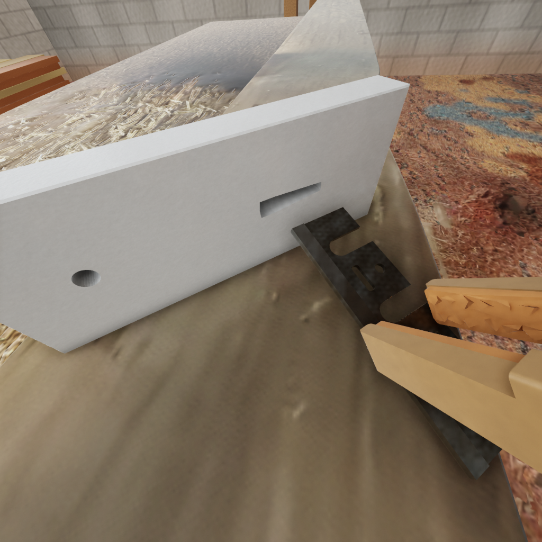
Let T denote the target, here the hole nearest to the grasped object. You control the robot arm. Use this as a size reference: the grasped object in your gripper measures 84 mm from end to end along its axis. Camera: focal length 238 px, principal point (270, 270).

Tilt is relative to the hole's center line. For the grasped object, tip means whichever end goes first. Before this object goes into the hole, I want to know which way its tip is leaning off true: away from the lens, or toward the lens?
Toward the lens

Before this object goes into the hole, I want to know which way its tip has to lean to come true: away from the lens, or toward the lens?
Away from the lens

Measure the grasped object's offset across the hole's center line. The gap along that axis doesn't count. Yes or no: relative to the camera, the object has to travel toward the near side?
Yes

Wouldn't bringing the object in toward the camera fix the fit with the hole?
Yes

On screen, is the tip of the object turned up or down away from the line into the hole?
up

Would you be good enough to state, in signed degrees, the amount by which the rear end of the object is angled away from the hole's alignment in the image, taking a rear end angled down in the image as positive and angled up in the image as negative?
+8°
